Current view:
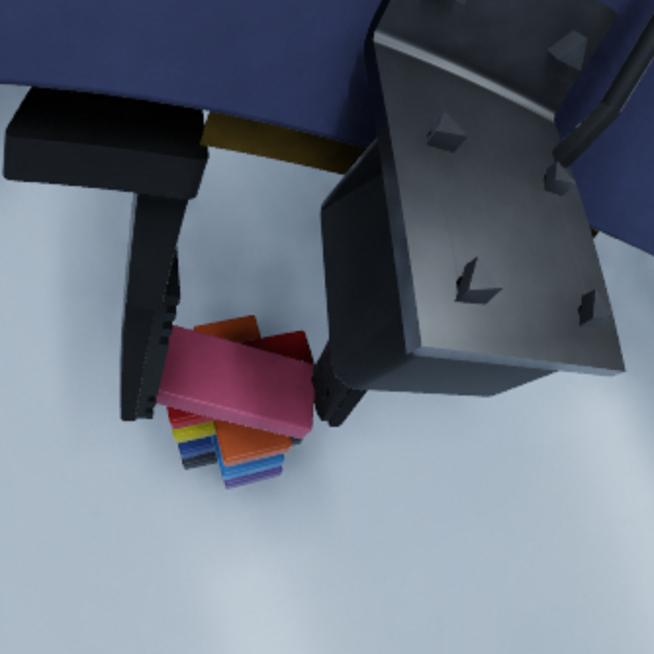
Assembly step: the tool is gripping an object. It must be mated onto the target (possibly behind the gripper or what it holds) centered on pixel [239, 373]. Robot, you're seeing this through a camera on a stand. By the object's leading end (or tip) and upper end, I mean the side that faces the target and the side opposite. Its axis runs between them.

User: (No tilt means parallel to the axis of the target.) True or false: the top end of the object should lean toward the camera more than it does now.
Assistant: True
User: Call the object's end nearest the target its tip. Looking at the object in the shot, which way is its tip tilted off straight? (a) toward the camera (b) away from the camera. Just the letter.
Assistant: a
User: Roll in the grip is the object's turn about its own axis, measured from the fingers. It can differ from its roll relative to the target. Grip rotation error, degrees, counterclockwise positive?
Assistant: -13°
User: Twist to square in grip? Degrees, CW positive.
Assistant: -13°
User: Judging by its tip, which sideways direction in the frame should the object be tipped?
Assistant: Right
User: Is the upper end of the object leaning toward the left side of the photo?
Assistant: No
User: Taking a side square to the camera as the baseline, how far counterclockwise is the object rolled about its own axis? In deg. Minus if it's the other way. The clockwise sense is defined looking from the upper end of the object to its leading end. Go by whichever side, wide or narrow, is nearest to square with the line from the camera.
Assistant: +18
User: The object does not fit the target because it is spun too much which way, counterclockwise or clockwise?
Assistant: clockwise
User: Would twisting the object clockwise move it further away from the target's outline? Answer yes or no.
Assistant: Yes
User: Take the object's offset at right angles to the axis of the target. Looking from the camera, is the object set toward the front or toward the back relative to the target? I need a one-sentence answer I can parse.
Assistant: It is set toward the front.
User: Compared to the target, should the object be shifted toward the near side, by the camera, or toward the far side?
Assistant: Toward the far side, 7.4 mm.
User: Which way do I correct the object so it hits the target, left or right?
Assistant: right
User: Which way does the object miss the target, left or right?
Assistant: left
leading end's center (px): [228, 387]
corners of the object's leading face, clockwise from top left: [155, 333], [308, 375], [303, 440], [138, 400]
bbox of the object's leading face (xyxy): [138, 333, 308, 440]
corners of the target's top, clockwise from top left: [156, 356], [305, 327], [324, 390], [169, 424]
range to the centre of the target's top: 14.9 cm
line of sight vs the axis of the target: 24 degrees
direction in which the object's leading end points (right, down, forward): [-0.43, 0.43, 0.79]
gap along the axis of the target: 7.6 mm
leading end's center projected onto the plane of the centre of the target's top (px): [228, 398]
